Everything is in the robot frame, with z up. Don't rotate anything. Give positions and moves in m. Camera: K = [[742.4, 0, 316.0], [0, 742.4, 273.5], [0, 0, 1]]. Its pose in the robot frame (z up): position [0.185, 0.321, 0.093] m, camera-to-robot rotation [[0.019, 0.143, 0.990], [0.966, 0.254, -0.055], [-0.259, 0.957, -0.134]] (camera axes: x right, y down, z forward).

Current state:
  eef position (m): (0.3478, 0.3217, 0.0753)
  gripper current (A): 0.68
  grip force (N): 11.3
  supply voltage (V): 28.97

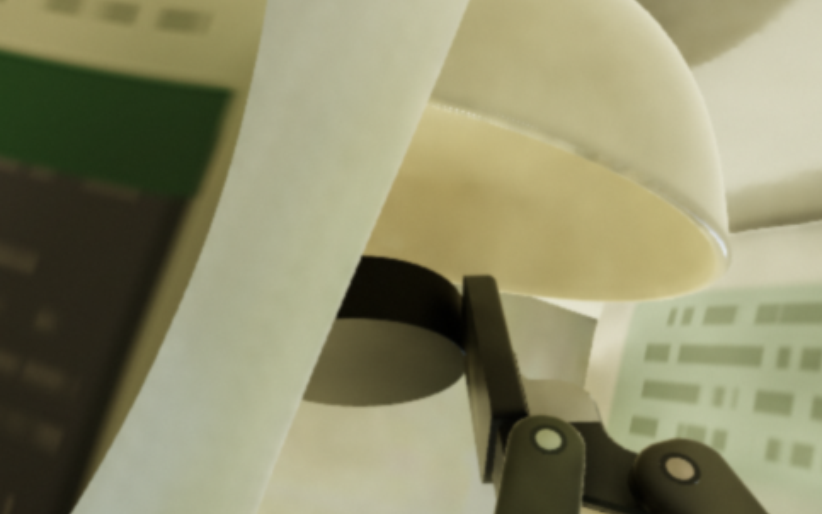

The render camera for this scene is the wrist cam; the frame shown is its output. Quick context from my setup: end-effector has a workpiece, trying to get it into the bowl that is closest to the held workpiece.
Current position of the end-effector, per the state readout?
(0.3478, 0.3217, 0.0753)

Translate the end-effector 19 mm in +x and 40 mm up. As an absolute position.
(0.3668, 0.3217, 0.1153)
